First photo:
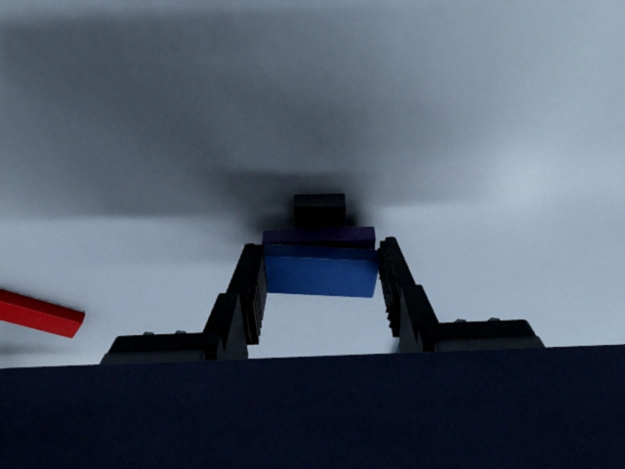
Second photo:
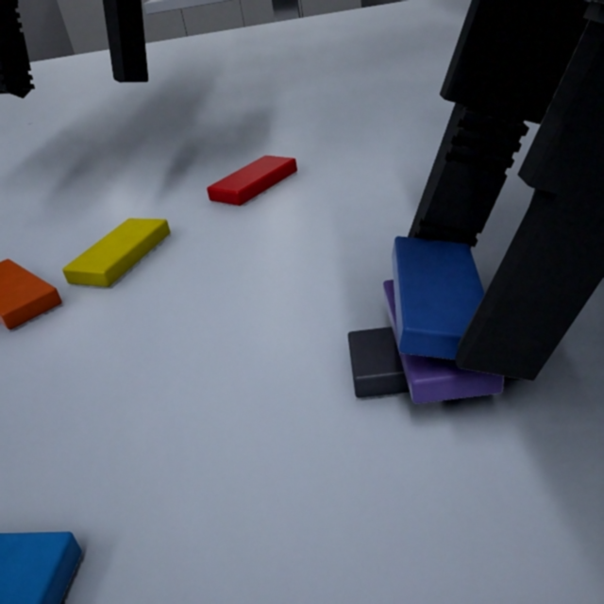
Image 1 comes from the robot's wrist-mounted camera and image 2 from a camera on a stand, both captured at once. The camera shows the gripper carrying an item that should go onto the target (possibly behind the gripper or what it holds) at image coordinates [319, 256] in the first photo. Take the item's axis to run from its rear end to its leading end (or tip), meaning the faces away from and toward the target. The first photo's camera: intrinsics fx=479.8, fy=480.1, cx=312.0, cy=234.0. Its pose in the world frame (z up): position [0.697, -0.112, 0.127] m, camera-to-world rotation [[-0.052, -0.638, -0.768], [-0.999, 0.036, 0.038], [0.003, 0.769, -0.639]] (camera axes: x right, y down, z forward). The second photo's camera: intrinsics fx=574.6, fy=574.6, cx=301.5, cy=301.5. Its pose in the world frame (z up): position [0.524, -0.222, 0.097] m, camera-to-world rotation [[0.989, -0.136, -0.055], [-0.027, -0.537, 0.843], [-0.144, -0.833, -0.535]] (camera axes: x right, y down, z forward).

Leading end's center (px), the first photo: (319, 265)
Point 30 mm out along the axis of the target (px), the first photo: (320, 325)
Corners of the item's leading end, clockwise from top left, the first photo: (263, 242), (379, 248), (371, 286), (263, 281)
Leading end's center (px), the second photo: (435, 304)
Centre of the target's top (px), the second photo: (435, 318)
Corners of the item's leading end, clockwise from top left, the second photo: (390, 257), (463, 265), (493, 366), (398, 354)
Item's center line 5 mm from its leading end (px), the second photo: (439, 286)
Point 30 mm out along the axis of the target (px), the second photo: (433, 204)
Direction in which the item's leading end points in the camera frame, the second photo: [-0.08, 0.84, 0.54]
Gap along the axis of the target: 4.2 mm
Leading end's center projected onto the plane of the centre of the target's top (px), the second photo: (435, 318)
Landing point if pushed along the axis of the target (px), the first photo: (319, 256)
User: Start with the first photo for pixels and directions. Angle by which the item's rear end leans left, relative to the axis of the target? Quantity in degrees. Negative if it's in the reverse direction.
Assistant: -0.2
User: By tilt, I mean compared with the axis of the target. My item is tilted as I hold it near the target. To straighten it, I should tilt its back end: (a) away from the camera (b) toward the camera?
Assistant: a
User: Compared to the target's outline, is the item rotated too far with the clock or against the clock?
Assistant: with
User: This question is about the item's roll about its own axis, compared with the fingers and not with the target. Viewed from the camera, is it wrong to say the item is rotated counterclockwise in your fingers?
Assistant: Yes
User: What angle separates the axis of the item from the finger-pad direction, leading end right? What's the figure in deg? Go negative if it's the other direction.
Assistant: -0.1
